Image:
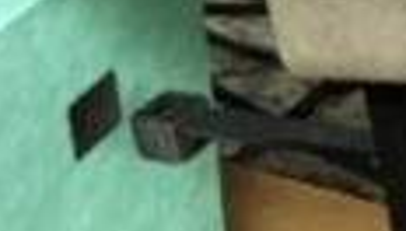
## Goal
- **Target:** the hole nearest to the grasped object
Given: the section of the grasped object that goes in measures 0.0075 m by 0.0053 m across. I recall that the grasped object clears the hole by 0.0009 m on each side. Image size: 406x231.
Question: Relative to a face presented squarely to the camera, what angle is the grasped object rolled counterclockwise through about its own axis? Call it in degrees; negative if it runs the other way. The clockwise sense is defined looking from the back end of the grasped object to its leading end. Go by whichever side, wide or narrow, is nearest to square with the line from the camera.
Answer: 34.4

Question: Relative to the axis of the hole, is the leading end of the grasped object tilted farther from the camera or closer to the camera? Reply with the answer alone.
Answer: farther

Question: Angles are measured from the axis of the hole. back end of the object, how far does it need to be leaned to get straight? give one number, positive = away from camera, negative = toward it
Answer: +13.6°

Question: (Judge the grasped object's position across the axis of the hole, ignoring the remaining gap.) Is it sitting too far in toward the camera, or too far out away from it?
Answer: Too far in toward the camera

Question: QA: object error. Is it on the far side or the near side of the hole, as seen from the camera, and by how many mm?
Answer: Near side, 2.1 mm

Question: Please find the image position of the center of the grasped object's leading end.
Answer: (148, 122)

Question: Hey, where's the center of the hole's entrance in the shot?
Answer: (95, 114)

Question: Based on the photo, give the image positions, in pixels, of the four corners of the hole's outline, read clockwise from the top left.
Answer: (68, 108), (113, 68), (120, 121), (77, 161)

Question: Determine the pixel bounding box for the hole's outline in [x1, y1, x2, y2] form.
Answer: [68, 68, 120, 161]

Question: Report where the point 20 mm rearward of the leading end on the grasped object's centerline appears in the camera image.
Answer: (293, 142)

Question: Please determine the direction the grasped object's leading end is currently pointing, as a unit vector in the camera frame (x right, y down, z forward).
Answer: [-0.73, -0.14, 0.67]

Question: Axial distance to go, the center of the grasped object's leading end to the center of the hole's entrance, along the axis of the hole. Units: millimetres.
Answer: 8.2 mm

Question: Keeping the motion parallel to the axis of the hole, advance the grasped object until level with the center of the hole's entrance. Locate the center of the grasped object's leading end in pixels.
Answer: (87, 108)
